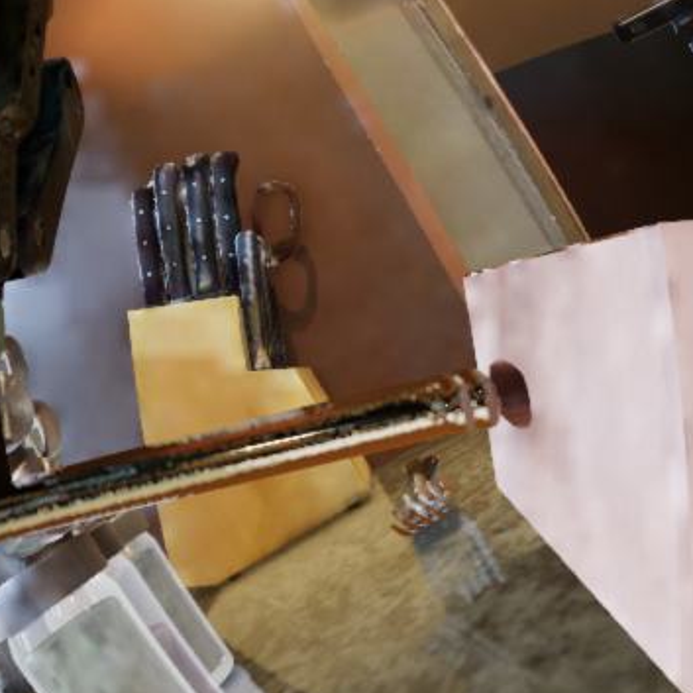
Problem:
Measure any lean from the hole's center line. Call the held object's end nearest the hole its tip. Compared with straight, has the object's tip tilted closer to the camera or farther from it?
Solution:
Farther from the camera.
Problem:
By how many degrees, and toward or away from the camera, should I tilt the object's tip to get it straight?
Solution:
8 degrees, toward the camera.
